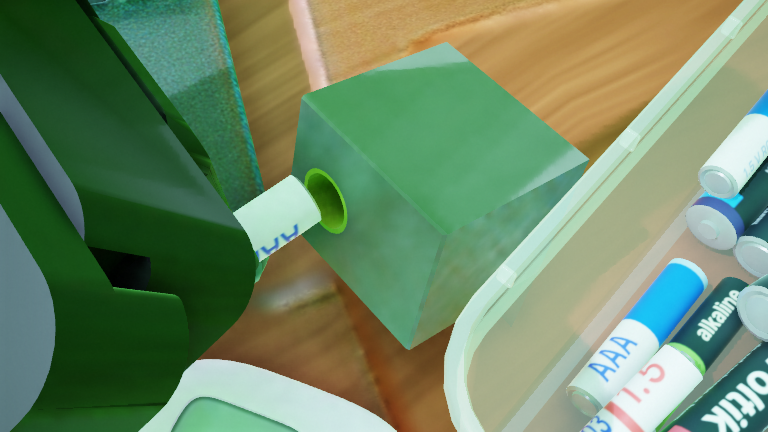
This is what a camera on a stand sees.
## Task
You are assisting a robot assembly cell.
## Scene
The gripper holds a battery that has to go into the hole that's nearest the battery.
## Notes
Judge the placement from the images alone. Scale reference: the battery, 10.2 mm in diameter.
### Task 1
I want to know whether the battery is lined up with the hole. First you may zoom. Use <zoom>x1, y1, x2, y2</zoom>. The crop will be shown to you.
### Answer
<zoom>210, 130, 350, 270</zoom>
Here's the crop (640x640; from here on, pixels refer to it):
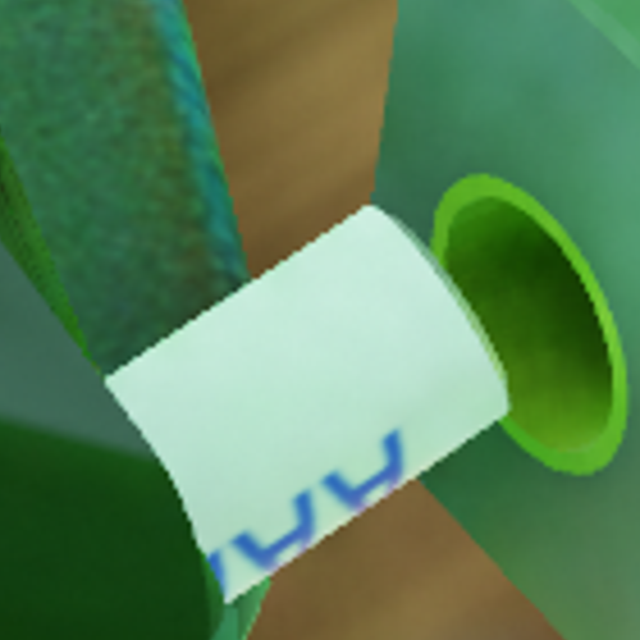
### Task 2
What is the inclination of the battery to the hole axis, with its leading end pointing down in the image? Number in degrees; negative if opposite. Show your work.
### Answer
Leading end at (447, 303)
10 mm back along its center line: (245, 438)
If it were straight, that would be at (246, 393)
The difference has a component of 40.3 px down in the image
At about 24.82 px/mm, that's 40.3 / 24.82 = 1.6 mm
Its rear end leans asin(1.6 / 10) = 9° that way, so its leading end points up in the image
Answer: -9
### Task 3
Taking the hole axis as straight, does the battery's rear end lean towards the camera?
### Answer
no
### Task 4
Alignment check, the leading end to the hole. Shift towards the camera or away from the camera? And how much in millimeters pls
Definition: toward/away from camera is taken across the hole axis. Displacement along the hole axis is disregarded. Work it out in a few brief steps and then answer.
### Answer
Leading end at (447, 303), hole at (527, 325)
Gap along the axis ≈ 3.6 mm
Pushed straight in, it lands at (515, 273)
Its miss has a component of 11.1 px towards the camera
Scale that way ≈ 11.79 px/mm
Offset = 11.1 / 11.79 = 0.9 mm
Answer: away, 0.9 mm
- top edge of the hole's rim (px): (470, 200)
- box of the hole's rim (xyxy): [444, 196, 613, 452]
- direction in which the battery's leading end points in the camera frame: [0.80, -0.55, 0.22]
